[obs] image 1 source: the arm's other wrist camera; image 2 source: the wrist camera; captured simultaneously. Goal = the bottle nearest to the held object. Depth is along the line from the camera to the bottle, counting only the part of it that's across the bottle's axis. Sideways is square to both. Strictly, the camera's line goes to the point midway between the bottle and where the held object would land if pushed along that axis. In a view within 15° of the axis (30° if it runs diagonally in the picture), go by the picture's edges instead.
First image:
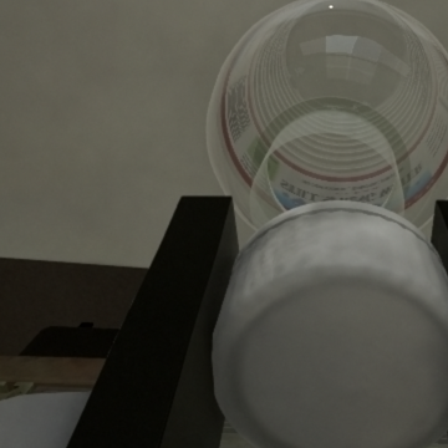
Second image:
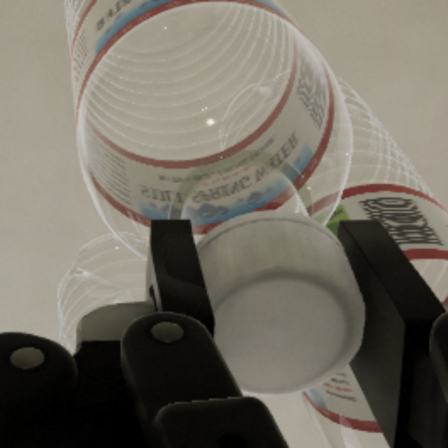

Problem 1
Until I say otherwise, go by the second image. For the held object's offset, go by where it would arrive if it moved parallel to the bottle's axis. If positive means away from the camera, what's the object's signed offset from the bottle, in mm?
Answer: -6.3 mm
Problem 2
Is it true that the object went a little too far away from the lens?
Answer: No
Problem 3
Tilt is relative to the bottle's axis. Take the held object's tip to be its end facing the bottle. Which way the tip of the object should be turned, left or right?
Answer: It should be turned to the left.
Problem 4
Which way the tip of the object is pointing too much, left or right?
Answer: It points too much to the right.
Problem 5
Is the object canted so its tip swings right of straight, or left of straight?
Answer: Right
